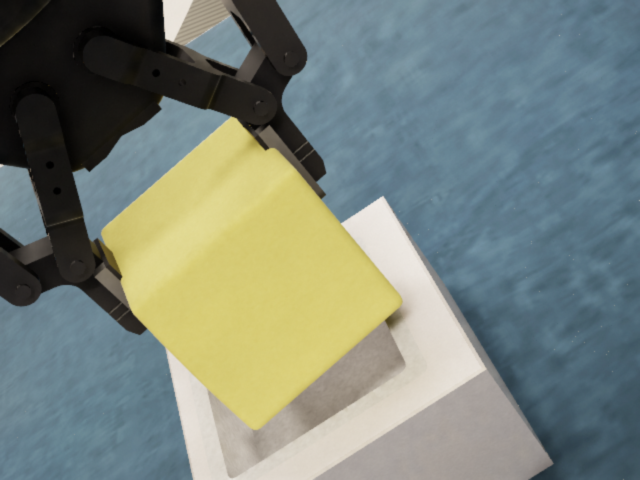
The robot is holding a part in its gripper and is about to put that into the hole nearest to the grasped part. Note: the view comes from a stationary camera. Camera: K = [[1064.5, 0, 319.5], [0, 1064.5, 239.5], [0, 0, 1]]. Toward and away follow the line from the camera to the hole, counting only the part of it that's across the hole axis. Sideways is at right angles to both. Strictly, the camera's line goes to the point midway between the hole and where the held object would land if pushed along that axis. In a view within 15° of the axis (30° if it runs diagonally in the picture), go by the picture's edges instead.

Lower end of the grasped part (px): (300, 326)
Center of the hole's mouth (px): (293, 359)
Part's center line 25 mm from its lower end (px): (261, 285)
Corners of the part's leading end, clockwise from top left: (208, 346), (337, 232), (406, 304), (257, 436)
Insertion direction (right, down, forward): [0.50, 0.65, 0.57]
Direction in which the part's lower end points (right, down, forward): [0.57, 0.65, 0.50]
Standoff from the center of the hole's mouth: 0.0049 m
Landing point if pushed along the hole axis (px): (307, 334)

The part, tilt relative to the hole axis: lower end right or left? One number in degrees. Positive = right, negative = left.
+2

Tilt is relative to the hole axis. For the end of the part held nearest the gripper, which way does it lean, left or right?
left

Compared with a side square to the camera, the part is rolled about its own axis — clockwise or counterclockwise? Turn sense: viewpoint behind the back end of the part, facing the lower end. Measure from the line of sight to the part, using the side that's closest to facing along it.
Clockwise

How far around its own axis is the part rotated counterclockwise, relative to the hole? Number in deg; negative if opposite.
+10

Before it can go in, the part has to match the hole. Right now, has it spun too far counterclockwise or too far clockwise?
counterclockwise

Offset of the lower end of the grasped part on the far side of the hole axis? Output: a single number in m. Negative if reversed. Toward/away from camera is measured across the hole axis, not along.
+0.0060

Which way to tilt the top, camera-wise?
Toward the camera.

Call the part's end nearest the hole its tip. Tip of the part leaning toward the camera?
Yes
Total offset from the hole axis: 0.0115 m
